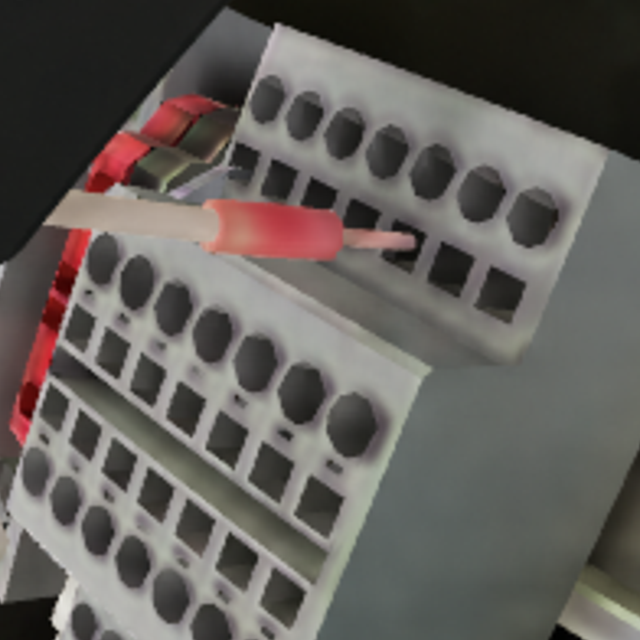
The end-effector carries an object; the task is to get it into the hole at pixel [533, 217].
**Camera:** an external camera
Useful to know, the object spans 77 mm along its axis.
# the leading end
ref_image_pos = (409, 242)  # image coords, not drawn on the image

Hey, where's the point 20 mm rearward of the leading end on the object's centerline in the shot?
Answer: (224, 237)
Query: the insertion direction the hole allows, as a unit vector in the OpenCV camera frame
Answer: [0.56, 0.09, 0.82]
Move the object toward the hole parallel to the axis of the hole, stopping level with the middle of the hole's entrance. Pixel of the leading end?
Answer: (421, 244)
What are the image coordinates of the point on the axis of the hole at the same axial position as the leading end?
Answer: (522, 215)
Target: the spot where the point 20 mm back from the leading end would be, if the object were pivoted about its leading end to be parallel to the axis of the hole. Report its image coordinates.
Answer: (234, 211)
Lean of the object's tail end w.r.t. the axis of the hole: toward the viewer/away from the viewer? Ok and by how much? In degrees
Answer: 1° away
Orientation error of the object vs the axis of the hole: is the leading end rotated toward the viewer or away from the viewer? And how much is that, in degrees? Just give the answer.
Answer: 1° toward
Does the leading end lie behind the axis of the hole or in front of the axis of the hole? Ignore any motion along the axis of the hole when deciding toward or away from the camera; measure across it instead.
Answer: behind
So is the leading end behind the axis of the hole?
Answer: yes
